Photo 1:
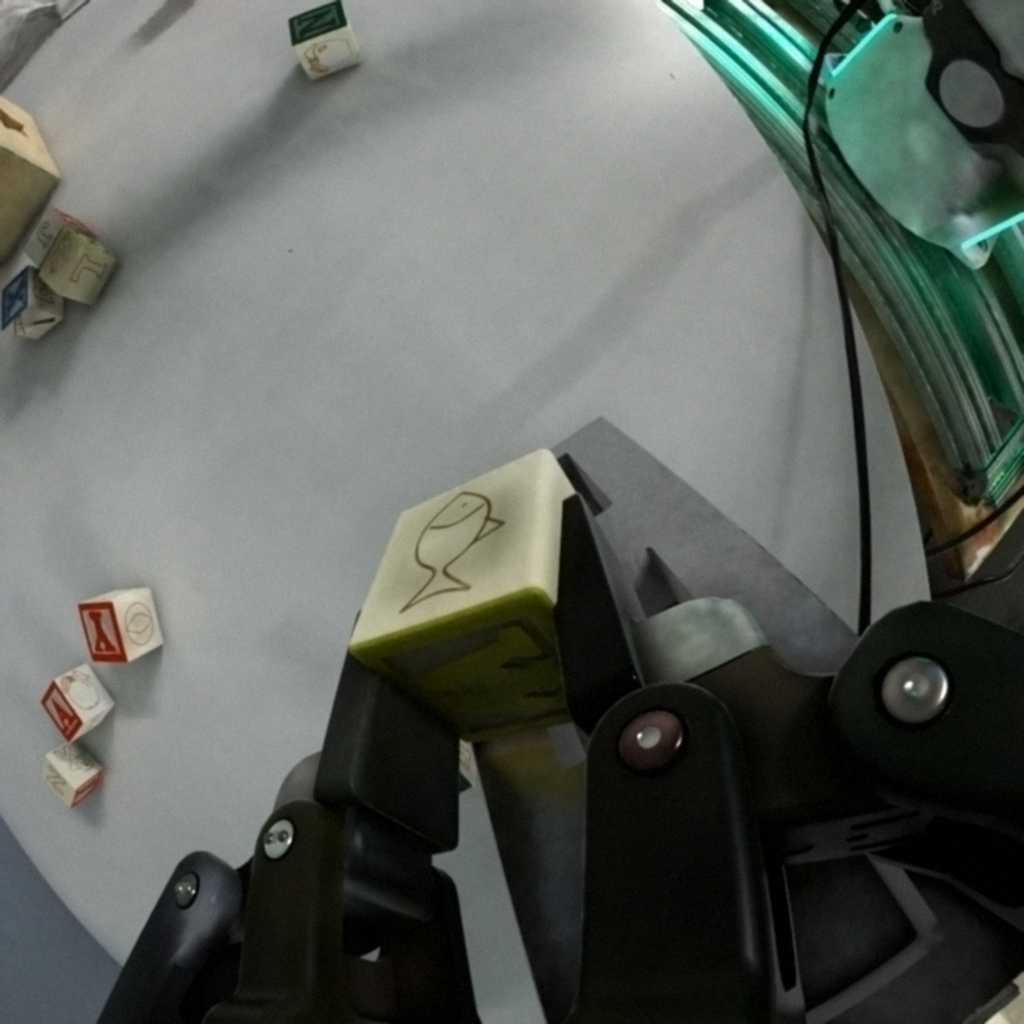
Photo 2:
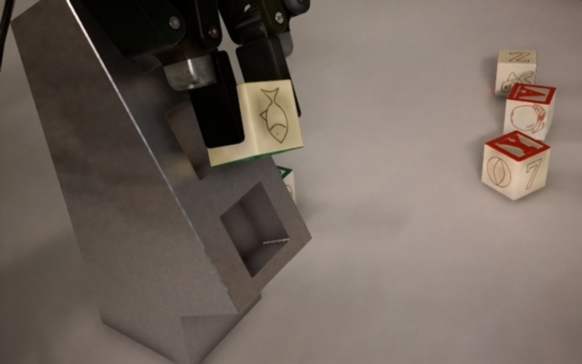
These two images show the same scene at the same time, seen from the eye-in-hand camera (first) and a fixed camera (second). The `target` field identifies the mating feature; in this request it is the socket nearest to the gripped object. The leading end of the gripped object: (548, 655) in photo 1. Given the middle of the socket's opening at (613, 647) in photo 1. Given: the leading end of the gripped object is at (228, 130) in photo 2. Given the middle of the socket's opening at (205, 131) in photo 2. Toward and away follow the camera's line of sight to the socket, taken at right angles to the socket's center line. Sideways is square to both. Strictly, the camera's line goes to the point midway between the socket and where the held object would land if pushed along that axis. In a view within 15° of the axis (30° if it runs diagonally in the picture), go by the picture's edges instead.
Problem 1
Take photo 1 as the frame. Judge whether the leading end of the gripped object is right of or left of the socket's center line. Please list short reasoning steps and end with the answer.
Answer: Leading end at (548, 655), socket at (613, 647)
Gap along the axis ≈ 2.0 mm
Pushed straight in, it lands at (553, 660)
Its miss has a component of 55.2 px left
Scale that way ≈ 5.8 px/mm
Offset = 55.2 / 5.8 = 9.5 mm
Answer: Left
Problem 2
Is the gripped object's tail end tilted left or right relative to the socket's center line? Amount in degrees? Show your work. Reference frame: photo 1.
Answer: Leading end at (548, 655)
20 mm back along its center line: (488, 583)
If it were straight, that would be at (486, 585)
The difference has a component of 2.6 px right
At about 6.63 px/mm, that's 2.6 / 6.63 = 0.4 mm
Its tail end leans asin(0.4 / 20) = 1° that way, so its leading end points left
Answer: 1° right
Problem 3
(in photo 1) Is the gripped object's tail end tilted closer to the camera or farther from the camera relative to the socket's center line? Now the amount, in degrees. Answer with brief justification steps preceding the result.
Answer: Leading end at (548, 655)
20 mm back along its center line: (488, 583)
If it were straight, that would be at (486, 585)
The difference has a component of 1.0 px farther from the camera
At about 3.88 px/mm, that's 1.0 / 3.88 = 0.3 mm
Its tail end leans asin(0.3 / 20) = 1° that way, so its leading end points closer to the camera
Answer: 1° farther
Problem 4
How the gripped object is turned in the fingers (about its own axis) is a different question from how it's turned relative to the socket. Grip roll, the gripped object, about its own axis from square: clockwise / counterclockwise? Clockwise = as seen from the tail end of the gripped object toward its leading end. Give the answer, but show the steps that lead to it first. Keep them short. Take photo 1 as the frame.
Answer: Across its leading end, its midline runs from (477, 673) to (628, 632)
Square in the fingers, that would run from (476, 685) to (625, 619)
So it's rolled about 11° clockwise
Answer: Clockwise
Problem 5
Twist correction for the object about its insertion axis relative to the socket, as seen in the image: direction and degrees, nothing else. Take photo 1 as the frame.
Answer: counterclockwise 21°
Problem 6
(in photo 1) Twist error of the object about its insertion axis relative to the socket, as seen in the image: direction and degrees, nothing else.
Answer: clockwise 21°
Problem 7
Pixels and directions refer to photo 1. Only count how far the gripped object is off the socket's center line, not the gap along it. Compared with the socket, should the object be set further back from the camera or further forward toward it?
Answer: Further forward
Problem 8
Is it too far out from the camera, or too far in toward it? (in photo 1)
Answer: Too far out from the camera, 6.4 mm.
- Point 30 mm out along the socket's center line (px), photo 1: (526, 526)
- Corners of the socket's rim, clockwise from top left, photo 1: (512, 634), (650, 545), (744, 658), (562, 771)
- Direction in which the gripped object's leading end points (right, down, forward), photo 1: [0.50, 0.71, 0.50]
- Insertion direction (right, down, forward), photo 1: [0.51, 0.70, 0.51]
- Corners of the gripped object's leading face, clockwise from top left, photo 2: (195, 98), (245, 94), (258, 159), (209, 167)
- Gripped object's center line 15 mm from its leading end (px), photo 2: (250, 123)
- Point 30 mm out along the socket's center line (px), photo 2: (252, 115)
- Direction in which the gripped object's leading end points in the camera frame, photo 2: [-0.72, 0.14, 0.68]
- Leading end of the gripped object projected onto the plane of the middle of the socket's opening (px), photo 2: (225, 131)
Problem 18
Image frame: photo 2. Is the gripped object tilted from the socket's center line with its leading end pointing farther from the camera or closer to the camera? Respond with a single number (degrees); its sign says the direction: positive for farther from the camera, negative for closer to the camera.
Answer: 1
